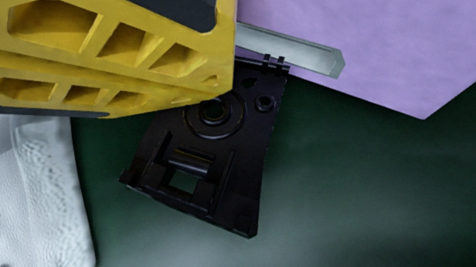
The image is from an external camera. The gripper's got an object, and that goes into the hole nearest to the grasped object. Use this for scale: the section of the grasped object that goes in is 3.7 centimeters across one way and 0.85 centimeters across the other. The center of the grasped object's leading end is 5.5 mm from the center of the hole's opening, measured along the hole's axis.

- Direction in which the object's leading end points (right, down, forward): [0.37, -0.83, 0.42]
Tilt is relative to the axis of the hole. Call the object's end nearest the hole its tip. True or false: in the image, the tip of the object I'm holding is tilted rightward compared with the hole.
False
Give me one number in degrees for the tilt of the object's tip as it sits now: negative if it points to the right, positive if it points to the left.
+10.2°
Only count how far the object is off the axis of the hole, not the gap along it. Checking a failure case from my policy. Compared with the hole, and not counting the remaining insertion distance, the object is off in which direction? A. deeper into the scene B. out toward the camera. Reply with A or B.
A
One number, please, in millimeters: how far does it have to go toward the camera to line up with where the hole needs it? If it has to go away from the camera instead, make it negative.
+8.2 mm
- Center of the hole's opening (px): [273, 45]
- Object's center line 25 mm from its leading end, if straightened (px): [197, 109]
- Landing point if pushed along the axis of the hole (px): [242, 46]
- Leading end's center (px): [235, 56]
